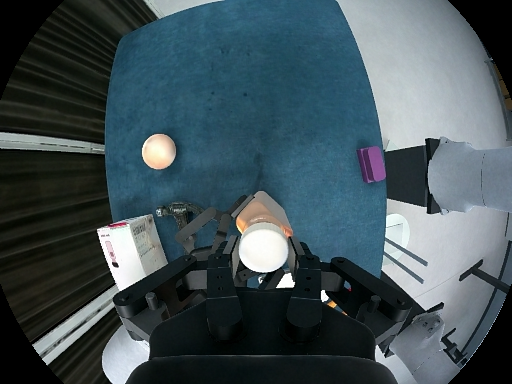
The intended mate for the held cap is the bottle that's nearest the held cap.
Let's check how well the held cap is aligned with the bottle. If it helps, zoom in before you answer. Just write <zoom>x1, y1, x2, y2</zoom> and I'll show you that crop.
<zoom>210, 200, 310, 300</zoom>
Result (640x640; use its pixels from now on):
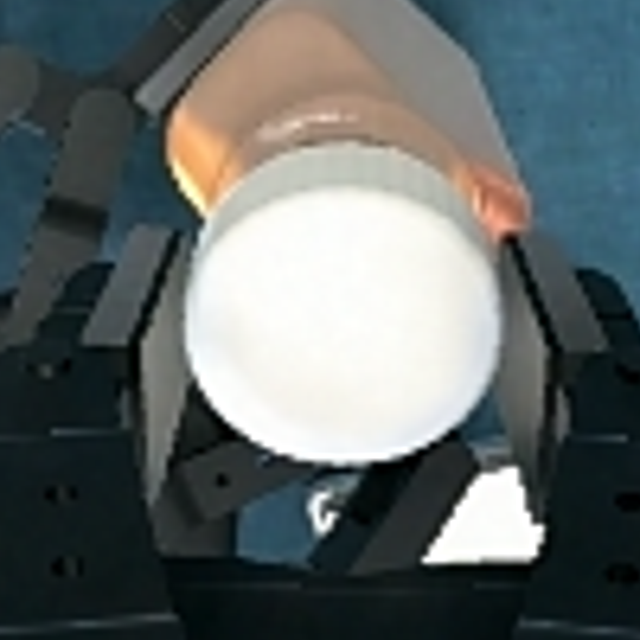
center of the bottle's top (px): [344, 253]
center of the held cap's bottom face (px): [344, 280]
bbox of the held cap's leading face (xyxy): [192, 141, 493, 403]
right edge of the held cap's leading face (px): [495, 287]
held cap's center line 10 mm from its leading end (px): [344, 318]
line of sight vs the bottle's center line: 19.8 degrees
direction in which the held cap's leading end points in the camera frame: [0.04, -0.23, 0.97]
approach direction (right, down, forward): [0.07, -0.09, 0.99]

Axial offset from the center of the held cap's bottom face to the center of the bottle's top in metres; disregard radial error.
Hard to tell from this far: about 0.0070 to 0.0250 m. A closer look would settle it.
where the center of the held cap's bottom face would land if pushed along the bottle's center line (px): [346, 254]
